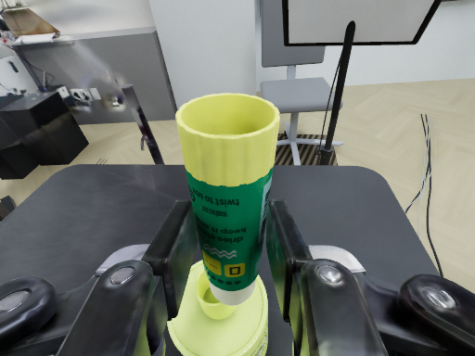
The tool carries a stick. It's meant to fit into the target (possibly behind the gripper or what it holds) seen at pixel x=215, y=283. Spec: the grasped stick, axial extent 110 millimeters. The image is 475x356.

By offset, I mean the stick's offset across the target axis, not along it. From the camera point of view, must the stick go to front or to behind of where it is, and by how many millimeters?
To behind, 19.1 mm
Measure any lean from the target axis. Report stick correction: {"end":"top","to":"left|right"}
{"end":"top","to":"left"}
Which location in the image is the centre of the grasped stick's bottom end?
(232, 284)
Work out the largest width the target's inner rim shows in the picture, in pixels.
39 px
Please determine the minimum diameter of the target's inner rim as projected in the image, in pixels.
35 px
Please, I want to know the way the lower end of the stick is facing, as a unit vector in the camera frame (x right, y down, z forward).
[0.00, 0.76, 0.65]
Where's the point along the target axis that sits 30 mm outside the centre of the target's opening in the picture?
(208, 263)
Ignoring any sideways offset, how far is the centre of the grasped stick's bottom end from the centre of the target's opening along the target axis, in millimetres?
32.2 mm
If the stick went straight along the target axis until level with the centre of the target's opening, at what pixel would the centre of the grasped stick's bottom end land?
(236, 304)
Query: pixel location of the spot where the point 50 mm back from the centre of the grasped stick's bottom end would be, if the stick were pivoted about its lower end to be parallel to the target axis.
(222, 235)
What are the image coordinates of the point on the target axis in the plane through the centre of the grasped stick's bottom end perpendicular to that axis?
(208, 262)
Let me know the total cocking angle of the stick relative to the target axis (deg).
5 deg
